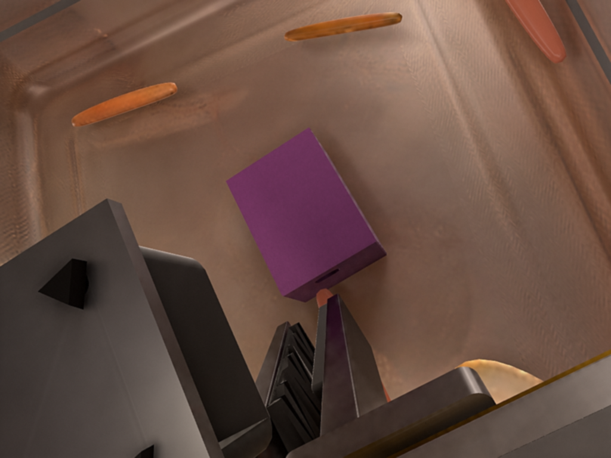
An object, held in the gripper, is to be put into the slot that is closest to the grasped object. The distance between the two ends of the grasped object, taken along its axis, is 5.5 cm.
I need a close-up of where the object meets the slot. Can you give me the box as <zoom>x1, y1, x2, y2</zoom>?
<zoom>270, 220, 370, 320</zoom>
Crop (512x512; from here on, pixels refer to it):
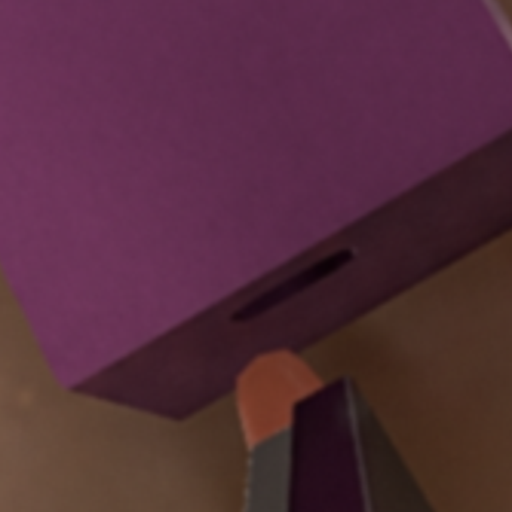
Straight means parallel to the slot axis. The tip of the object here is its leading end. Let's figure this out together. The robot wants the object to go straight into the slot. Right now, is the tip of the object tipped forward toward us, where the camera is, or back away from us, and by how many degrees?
Back away from us, 10 degrees.
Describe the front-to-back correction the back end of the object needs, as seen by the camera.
Leaning away from the camera
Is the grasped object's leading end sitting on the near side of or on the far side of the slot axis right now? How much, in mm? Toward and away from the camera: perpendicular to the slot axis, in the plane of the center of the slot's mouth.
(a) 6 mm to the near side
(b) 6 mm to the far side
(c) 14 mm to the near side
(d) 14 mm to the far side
b
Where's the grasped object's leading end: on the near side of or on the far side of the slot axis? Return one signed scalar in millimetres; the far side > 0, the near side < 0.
+6
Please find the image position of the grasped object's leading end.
(260, 357)
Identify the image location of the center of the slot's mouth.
(293, 285)
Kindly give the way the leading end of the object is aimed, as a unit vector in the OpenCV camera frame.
[-0.40, -0.76, 0.51]
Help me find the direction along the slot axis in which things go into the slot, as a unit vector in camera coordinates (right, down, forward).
[-0.44, -0.83, 0.35]
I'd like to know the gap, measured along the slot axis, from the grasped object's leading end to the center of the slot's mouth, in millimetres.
2
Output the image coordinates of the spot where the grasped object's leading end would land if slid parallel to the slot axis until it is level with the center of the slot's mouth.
(248, 335)
